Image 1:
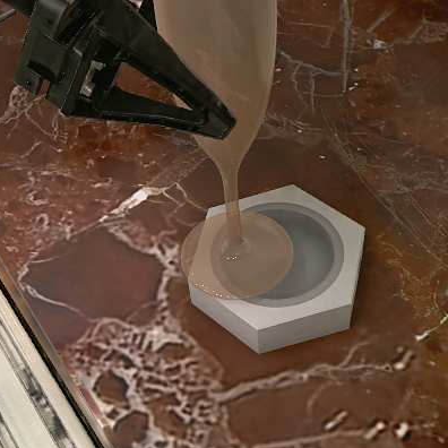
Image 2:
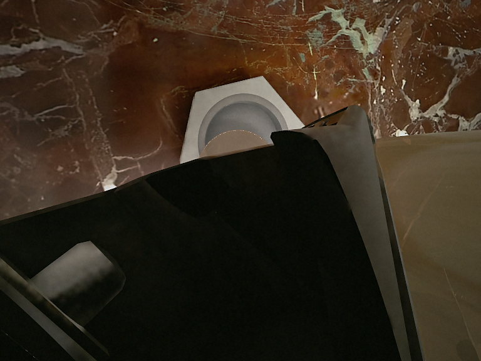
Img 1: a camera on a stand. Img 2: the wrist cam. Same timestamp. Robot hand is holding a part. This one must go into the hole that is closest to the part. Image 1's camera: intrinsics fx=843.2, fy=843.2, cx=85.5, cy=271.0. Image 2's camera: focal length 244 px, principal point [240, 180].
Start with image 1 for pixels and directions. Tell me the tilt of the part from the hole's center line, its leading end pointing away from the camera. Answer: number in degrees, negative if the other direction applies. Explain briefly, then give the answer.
Leading end at [236, 255]
50 mm back along its center line: [231, 201]
If it were straight, that would be at [231, 203]
The difference has a component of 1.7 px further from the camera
At about 1.35 px/mm, that's 1.7 / 1.35 = 1.3 mm
Its rear end leans asin(1.3 / 50) = 1° that way, so its leading end points nearer to the camera
=> -1
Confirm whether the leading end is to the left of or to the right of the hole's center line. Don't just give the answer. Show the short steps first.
Leading end at [236, 255], hole at [276, 252]
Gap along the axis ≈ 5.5 mm
Pushed straight in, it lands at [236, 260]
Its miss has a component of 39.5 px to the left
Scale that way ≈ 1.64 px/mm
Offset = 39.5 / 1.64 = 24.1 mm
=> Left
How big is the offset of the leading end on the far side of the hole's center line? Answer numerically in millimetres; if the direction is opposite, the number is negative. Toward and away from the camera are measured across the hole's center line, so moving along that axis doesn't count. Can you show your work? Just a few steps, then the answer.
Image 1: leading end at [236, 255], hole at [276, 252]
Image 2: leading end at [238, 171], hole at [246, 143]
Let g be the gap along the axis, d the offset away from image 1's camera, and s the offset to the right in image 1
s ≈ -24.1 mm
In image 1 it looks -1.0 mm out along the axis: 0.6 g + 0.8 d + 0.03 s = -1.0
In image 2 it looks -4.7 mm out along the axis: 0.28 g - 0.87 d + 0.42 s = -4.7
Solving: g = 5.5 mm, d = -4.5 mm
=> -4.5
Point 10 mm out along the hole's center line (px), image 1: [275, 242]
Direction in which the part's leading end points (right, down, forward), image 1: [0.19, 0.60, 0.78]
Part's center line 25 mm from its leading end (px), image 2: [245, 175]
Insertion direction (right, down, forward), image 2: [-0.25, -0.17, 0.95]
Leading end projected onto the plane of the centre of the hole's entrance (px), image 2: [236, 170]
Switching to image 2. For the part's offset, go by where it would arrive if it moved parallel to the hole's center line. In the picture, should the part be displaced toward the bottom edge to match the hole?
No
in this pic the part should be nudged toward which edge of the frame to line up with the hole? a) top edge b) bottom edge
a
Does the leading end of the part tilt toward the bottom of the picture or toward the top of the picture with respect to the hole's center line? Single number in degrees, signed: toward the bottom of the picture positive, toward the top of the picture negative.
0
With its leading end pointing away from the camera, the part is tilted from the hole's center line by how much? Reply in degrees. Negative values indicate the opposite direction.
1
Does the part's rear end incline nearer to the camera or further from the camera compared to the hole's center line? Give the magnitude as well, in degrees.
1 degree nearer
